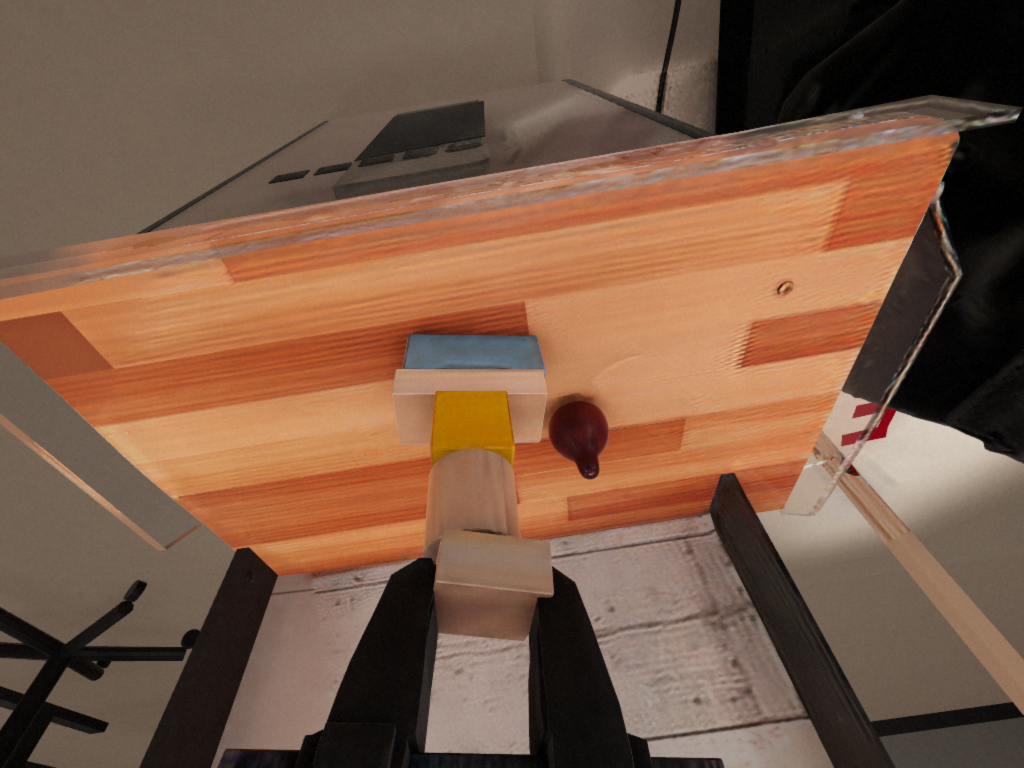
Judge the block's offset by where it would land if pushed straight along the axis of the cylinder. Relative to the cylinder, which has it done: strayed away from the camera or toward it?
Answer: toward
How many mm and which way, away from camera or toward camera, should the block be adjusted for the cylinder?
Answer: 1.6 mm away from the camera.
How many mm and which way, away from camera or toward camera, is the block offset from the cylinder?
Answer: 1.6 mm toward the camera.
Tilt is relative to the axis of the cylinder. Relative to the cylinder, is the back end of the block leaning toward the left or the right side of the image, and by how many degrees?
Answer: Toward the left side, 5 degrees
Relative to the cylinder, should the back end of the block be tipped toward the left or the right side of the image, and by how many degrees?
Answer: Toward the right side, 5 degrees
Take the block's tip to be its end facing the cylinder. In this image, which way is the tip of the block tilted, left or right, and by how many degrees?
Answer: Right, 5 degrees
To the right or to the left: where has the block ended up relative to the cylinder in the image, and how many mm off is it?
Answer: To the right, 4.2 mm
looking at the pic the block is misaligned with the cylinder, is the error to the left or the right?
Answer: to the right
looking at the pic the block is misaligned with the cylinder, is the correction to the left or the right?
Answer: to the left
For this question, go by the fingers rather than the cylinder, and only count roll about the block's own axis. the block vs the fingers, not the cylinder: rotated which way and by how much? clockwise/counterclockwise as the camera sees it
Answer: clockwise, 9°
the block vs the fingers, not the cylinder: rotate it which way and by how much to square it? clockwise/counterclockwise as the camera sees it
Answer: counterclockwise, 9°
